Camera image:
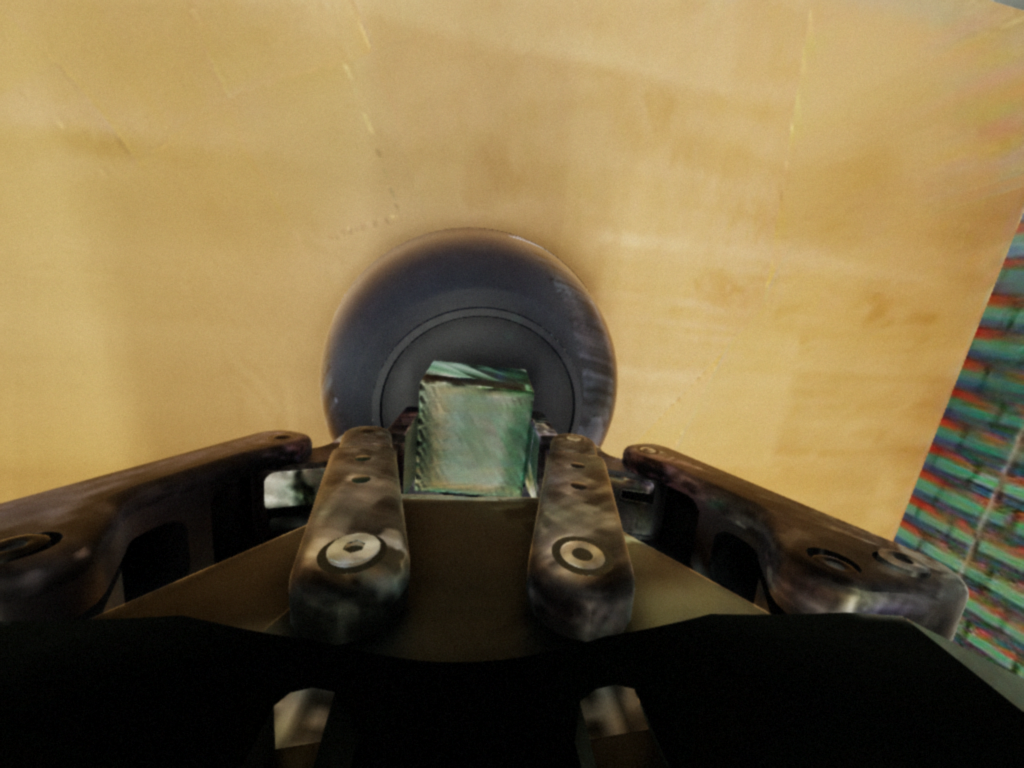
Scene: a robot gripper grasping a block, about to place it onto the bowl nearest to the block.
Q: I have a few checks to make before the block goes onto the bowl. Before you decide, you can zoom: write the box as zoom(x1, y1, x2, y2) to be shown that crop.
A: zoom(160, 170, 650, 660)
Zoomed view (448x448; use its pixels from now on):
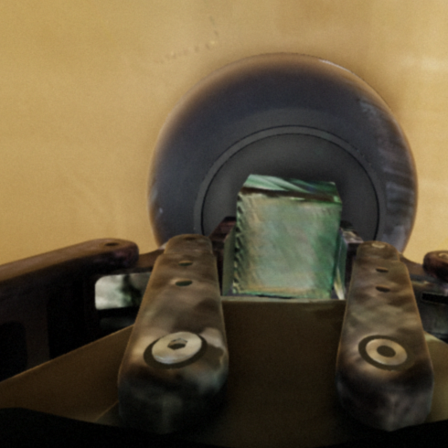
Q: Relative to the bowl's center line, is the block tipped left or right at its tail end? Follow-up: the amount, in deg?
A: left, 5.1 degrees
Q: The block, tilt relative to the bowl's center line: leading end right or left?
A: right
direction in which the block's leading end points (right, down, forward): [-0.07, -0.27, 0.96]
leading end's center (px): (289, 221)
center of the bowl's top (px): (295, 220)
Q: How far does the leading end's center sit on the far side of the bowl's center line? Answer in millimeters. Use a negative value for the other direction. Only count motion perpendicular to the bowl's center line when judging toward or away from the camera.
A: -4
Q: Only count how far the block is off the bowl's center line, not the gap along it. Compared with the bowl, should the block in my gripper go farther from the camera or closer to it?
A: It should go farther from the camera.
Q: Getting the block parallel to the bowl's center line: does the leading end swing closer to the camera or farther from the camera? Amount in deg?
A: farther, 0.2 degrees
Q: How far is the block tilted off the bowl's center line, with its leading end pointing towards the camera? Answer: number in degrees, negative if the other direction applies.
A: 0.2
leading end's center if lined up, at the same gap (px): (297, 227)
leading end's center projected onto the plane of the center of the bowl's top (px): (288, 214)
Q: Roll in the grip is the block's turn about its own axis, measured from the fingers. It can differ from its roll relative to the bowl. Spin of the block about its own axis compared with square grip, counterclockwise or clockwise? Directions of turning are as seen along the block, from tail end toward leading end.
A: clockwise
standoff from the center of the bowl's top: 10 mm
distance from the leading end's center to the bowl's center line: 5 mm
